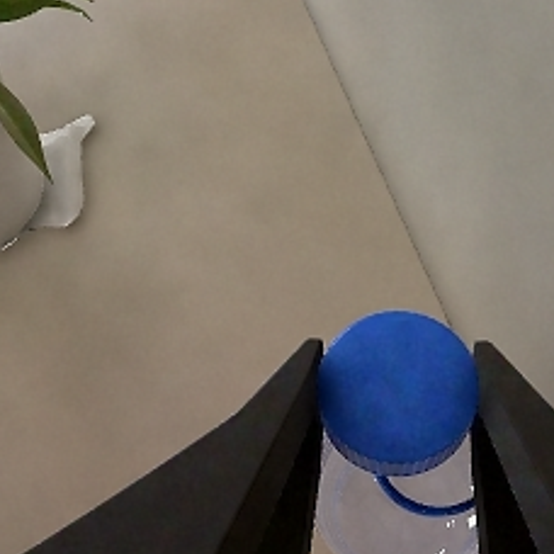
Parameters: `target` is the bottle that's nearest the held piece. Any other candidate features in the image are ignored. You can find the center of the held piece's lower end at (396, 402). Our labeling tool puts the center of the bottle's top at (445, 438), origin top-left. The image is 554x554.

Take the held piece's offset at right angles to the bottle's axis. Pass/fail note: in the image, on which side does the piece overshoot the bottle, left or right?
Left

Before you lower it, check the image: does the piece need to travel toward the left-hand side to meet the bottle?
No

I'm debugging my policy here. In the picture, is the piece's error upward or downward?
Upward

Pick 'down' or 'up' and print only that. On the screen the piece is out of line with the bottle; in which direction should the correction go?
down

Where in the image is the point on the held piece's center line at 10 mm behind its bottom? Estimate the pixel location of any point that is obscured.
(398, 387)

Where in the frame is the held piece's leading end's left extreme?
(319, 400)

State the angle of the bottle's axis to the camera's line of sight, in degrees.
14 deg

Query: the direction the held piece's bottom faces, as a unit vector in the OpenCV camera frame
[-0.01, 0.58, 0.82]

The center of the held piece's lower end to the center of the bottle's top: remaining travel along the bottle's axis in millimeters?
Can't tell exactly from nearly end-on: about 0 to 12 mm. A look from the side would settle it.

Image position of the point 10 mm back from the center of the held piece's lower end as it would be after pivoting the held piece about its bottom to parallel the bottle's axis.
(398, 386)

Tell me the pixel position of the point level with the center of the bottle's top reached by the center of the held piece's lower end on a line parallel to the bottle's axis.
(395, 410)
